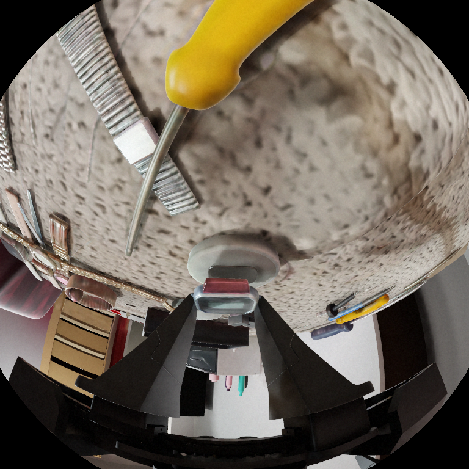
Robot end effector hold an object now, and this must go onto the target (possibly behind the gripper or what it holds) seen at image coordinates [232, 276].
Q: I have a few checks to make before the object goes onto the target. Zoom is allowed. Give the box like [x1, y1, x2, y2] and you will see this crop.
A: [160, 220, 270, 330]
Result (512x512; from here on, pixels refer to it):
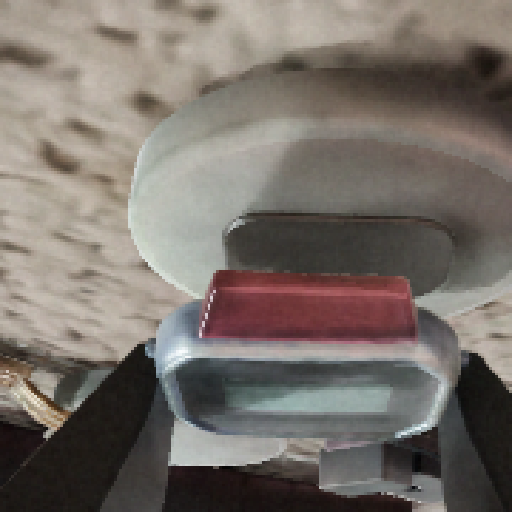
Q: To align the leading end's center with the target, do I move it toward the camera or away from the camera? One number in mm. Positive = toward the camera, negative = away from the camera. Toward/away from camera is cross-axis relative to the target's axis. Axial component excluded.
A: -1
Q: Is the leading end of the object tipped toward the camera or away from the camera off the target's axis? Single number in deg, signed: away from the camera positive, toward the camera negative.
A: 4
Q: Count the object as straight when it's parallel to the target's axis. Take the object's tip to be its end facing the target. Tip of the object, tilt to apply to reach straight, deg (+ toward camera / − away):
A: 4°
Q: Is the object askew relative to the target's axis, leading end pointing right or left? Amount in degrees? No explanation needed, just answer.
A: 0°
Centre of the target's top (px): [338, 263]
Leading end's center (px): [308, 348]
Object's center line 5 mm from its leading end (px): [307, 385]
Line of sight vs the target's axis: 63°
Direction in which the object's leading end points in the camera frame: [0.00, -0.72, 0.69]
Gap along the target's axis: 12 mm
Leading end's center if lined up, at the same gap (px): [336, 351]
